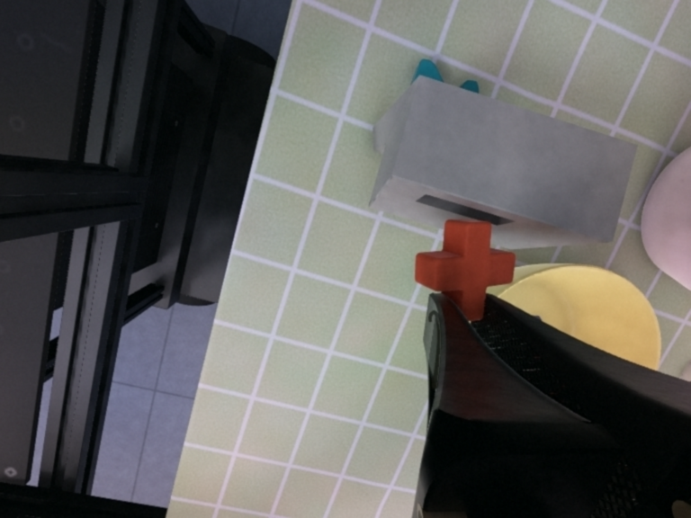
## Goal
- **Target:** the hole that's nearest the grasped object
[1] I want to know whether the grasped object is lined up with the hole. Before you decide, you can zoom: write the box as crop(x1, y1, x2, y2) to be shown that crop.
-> crop(370, 150, 590, 370)
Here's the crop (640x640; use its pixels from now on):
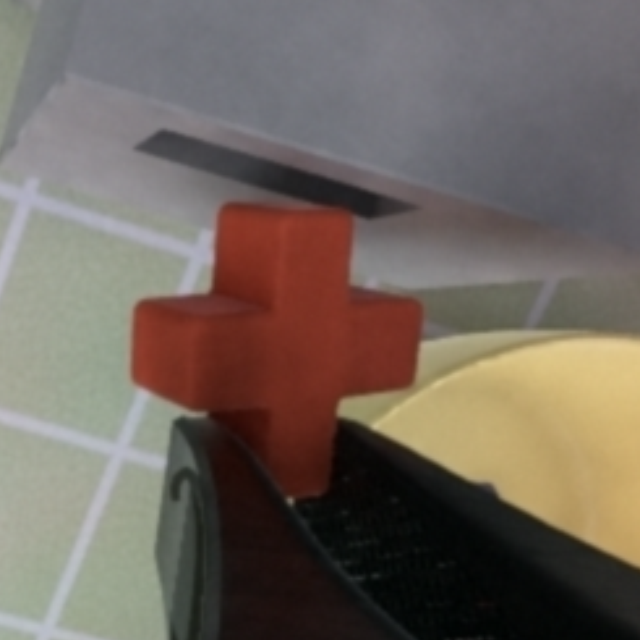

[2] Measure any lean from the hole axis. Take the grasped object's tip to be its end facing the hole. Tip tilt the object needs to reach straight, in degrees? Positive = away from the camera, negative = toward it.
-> +18°
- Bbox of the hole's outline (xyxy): [131, 127, 427, 220]

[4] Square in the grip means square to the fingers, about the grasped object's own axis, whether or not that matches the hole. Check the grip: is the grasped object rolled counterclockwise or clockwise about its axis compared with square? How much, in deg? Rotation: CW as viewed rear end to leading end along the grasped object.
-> Clockwise, 19°
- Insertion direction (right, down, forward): [0.27, -0.96, 0.03]

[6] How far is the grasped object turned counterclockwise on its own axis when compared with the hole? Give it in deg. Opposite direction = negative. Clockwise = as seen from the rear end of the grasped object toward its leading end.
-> -18
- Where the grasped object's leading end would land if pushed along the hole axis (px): [293, 170]
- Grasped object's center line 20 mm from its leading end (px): [272, 375]
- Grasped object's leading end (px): [284, 203]
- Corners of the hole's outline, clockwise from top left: [131, 149], [162, 127], [427, 207], [368, 220]
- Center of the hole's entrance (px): [271, 177]

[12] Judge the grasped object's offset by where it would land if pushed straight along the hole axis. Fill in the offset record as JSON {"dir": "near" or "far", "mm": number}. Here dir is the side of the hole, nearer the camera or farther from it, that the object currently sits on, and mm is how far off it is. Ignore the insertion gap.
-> {"dir": "near", "mm": 4.6}

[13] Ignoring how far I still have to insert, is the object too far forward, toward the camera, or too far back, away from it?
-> It's too far forward.

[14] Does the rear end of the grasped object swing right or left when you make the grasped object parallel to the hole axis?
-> Left

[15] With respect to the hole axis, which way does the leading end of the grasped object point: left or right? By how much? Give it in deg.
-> Left, 11°
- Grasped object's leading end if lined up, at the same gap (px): [263, 208]
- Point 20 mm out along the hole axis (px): [227, 340]
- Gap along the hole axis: 3.9 mm
